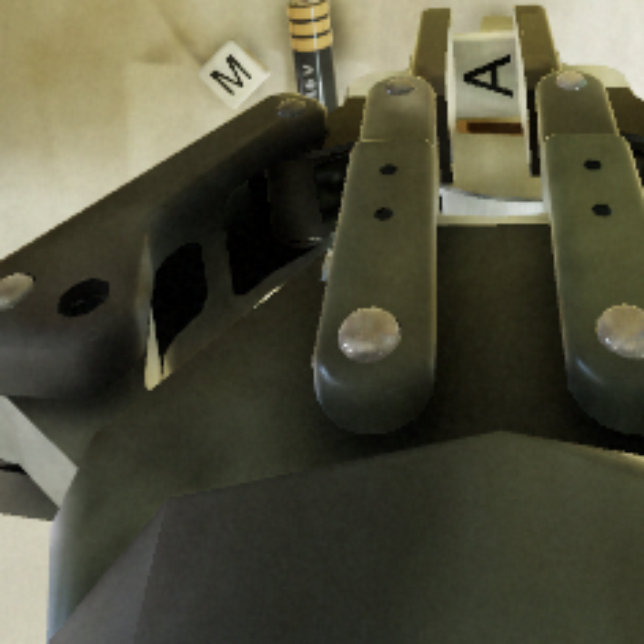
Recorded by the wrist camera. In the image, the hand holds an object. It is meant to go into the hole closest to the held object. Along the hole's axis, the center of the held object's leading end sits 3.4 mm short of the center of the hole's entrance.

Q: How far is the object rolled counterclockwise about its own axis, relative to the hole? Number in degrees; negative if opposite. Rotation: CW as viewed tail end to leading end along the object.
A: 1
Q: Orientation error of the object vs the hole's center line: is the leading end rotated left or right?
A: right
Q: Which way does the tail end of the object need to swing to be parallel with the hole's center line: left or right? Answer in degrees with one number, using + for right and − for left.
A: 3
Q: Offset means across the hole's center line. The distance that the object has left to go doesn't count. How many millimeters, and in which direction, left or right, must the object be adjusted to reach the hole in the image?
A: 5.2 mm, right
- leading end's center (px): x=487, y=114
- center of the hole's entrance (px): x=510, y=128
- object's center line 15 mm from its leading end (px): x=484, y=52
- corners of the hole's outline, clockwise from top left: x=467, y=121, x=552, y=124, x=554, y=135, x=466, y=132
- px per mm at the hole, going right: 4.3
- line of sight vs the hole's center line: 65 deg
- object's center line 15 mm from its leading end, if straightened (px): x=488, y=51
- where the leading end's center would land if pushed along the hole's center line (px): x=487, y=128
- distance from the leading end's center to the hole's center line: 5.3 mm
